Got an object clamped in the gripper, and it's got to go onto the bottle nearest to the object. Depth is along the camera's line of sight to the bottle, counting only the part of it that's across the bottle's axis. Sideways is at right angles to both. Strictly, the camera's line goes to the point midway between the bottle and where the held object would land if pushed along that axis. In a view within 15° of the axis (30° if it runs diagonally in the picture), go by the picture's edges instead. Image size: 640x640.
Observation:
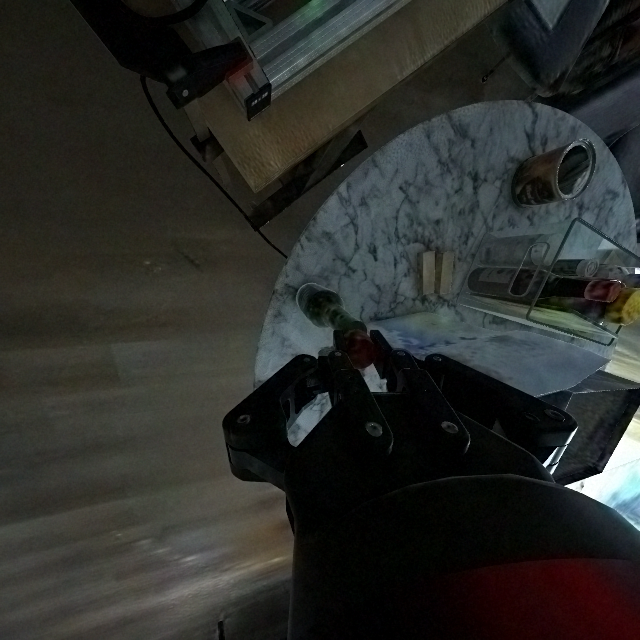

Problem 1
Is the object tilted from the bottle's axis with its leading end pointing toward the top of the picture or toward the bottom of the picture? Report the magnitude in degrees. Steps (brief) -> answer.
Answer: Leading end at x=355, y=343
10 mm back along its center line: x=357, y=349
If it were straight, that would be at x=360, y=348
The difference has a component of 2.8 px toward the bottom of the picture
At about 1.33 px/mm, that's 2.8 / 1.33 = 2.1 mm
Its rear end leans asin(2.1 / 10) = 12° that way, so its leading end points toward the top of the picture
Answer: 12 deg up
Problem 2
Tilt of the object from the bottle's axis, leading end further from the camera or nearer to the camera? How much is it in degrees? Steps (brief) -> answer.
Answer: Leading end at x=355, y=343
10 mm back along its center line: x=357, y=349
If it were straight, that would be at x=360, y=348
The difference has a component of 1.5 px nearer to the camera
At about 1.12 px/mm, that's 1.5 / 1.12 = 1.3 mm
Its rear end leans asin(1.3 / 10) = 7° that way, so its leading end points further from the camera
Answer: 7 deg further
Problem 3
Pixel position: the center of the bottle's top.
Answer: x=355, y=332
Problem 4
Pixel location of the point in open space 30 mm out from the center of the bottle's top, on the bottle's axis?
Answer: x=373, y=346
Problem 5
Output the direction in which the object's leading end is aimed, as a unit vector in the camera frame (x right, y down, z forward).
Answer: [-0.02, -0.34, 0.94]
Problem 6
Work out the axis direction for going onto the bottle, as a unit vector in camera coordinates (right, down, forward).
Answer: [-0.26, -0.27, 0.93]
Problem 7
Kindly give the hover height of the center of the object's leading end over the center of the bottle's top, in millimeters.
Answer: 11.1
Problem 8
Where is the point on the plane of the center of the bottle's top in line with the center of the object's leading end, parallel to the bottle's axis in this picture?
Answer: x=349, y=338
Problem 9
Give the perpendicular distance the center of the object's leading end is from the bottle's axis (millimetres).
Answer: 7.0
